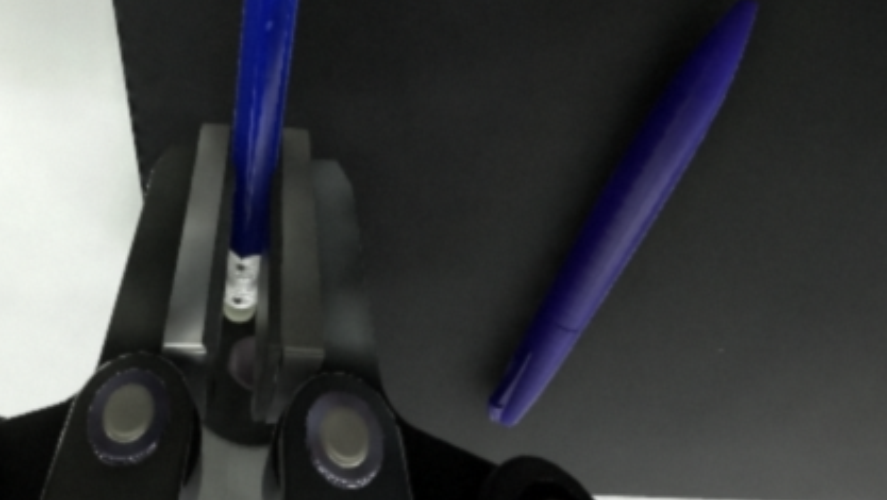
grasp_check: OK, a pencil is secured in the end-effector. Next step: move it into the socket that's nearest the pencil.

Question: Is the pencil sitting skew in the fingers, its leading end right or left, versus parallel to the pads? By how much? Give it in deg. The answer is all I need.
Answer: 0 degrees
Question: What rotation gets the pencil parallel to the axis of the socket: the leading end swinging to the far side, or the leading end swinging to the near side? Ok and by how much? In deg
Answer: 6 degrees to the far side
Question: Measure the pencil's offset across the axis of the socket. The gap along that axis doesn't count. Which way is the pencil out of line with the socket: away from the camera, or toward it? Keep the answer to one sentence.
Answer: It is out of line away from the camera.
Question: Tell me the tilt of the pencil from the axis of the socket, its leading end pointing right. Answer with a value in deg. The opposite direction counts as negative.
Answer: -1
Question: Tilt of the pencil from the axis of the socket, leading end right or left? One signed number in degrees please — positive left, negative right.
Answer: +1
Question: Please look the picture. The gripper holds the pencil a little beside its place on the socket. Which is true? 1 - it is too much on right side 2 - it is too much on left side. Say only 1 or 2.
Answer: 2
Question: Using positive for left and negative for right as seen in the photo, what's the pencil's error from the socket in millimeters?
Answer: +4 mm
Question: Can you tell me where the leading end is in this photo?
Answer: (238, 313)
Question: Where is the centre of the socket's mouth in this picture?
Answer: (254, 361)
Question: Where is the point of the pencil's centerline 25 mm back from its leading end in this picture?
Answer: (249, 206)
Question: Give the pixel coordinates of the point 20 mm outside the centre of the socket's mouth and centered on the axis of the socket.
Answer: (261, 293)
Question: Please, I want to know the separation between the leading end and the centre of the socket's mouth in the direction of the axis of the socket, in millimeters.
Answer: 9
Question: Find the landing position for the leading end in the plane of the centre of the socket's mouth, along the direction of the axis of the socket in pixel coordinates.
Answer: (236, 341)
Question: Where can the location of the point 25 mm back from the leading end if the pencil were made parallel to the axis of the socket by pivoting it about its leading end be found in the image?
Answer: (244, 217)
